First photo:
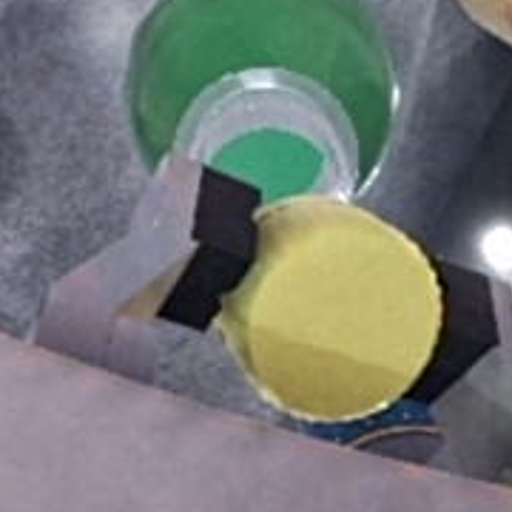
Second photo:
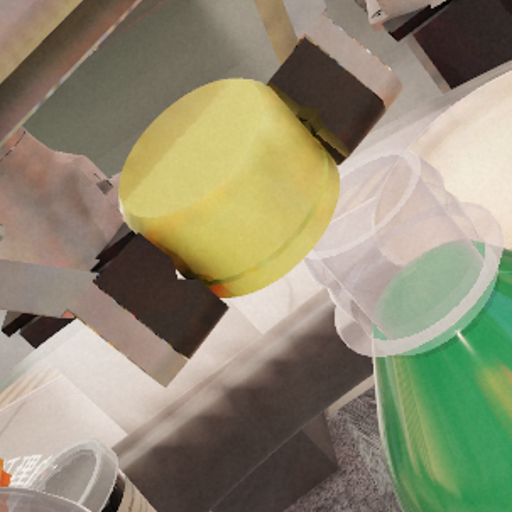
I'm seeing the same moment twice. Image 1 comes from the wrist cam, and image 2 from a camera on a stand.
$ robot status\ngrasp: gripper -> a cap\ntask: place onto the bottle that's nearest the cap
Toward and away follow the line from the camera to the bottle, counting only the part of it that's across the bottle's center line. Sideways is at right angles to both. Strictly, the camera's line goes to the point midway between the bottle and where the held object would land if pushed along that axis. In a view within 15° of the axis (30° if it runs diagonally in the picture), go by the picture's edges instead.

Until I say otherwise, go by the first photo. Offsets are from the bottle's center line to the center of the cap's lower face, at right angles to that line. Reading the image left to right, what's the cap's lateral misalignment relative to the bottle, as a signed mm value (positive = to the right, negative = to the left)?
+4 mm

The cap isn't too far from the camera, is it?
Yes, it is.

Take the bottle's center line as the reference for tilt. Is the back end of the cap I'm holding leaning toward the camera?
Yes.

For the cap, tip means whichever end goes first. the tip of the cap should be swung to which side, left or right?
right
